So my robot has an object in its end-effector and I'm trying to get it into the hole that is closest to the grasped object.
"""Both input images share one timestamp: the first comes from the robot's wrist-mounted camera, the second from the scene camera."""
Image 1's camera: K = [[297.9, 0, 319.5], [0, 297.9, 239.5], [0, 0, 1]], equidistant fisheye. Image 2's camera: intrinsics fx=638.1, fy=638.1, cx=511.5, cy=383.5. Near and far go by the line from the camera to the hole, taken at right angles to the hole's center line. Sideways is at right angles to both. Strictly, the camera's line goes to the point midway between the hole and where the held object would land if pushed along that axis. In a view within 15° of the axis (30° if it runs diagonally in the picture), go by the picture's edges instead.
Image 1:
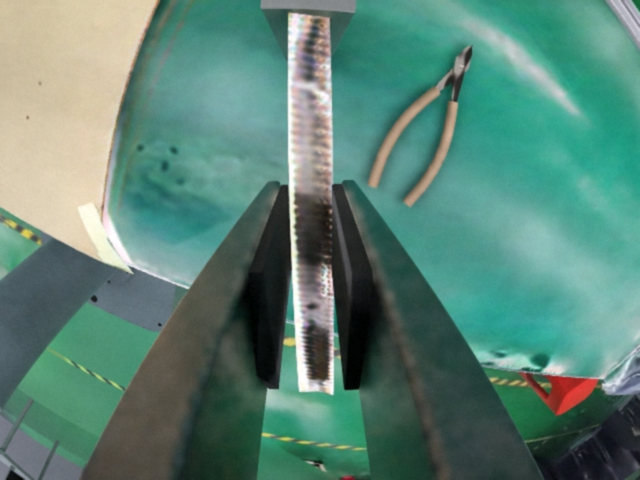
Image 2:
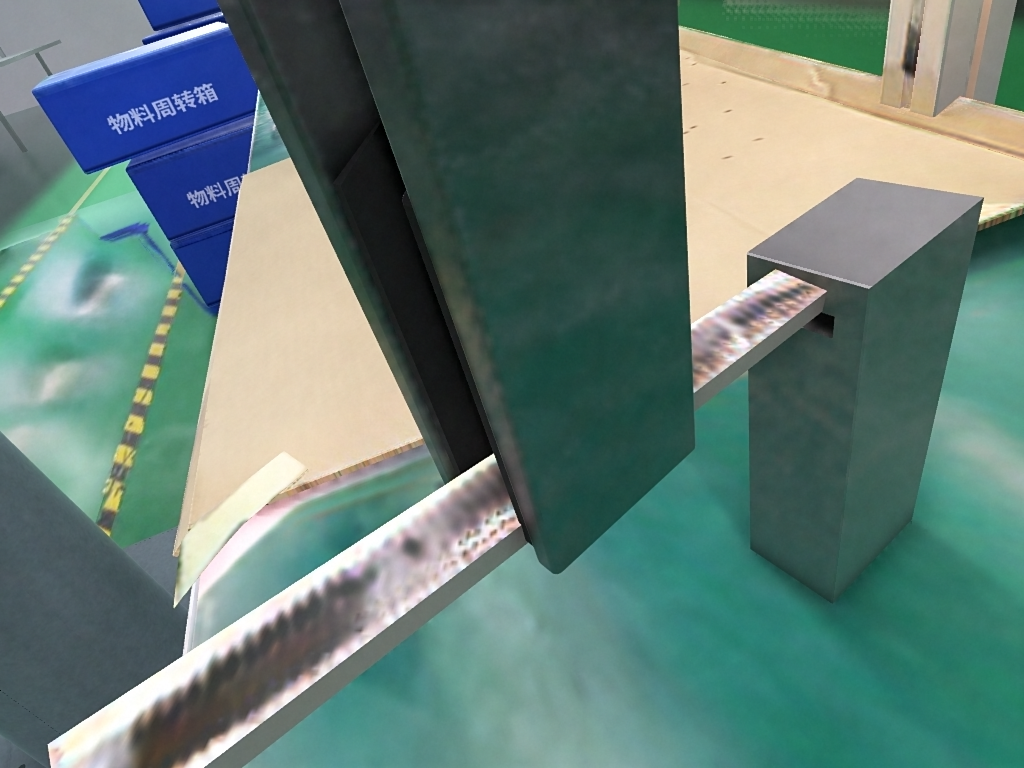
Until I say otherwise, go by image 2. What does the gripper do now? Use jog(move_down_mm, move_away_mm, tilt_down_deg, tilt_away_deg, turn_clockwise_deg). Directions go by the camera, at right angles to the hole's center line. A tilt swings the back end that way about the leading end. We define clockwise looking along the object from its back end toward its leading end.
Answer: jog(5.1, 5.6, 1, 6, -5)

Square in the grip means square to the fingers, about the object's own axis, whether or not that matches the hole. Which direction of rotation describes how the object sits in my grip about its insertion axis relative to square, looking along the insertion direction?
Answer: Clockwise

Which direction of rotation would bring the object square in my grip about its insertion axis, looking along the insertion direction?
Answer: Counterclockwise
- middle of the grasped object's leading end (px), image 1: (308, 15)
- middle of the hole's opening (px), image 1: (309, 19)
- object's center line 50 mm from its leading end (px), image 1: (309, 176)
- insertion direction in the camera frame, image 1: [0.06, -0.90, -0.42]
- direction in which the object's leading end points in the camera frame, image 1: [0.00, -0.94, -0.34]
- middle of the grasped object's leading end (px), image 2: (800, 288)
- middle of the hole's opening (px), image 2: (803, 317)
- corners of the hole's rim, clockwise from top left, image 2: (775, 297), (834, 316), (832, 338), (775, 318)
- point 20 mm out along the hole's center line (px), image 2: (741, 365)
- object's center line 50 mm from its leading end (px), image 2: (633, 405)
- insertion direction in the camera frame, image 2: [0.78, -0.51, 0.36]
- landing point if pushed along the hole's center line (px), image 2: (803, 286)
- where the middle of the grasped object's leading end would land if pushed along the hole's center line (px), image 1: (308, 12)

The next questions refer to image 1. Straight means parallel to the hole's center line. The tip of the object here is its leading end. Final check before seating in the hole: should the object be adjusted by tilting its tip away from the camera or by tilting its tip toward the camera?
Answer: It should be adjusted by tilting its tip 6° toward the camera.

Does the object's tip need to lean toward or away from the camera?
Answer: It needs to lean toward the camera.

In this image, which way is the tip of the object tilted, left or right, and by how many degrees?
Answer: Left, 3 degrees
